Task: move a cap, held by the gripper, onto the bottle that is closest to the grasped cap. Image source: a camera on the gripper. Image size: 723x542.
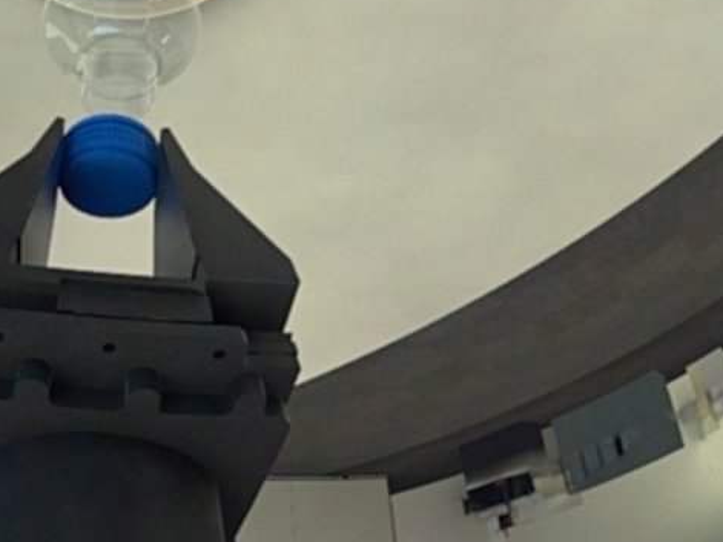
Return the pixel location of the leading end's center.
(109, 151)
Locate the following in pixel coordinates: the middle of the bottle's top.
(118, 99)
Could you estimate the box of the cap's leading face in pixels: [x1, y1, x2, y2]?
[60, 113, 159, 184]
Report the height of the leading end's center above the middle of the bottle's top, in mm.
23.0
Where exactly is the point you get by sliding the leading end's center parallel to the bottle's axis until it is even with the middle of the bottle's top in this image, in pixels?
(111, 102)
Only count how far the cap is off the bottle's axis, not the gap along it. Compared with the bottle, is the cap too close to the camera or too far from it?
Too far
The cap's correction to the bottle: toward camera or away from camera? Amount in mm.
Toward camera, 1.6 mm.
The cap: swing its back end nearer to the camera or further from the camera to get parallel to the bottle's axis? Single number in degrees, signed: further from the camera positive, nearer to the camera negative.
4
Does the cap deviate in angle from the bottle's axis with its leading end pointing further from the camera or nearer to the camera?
Further
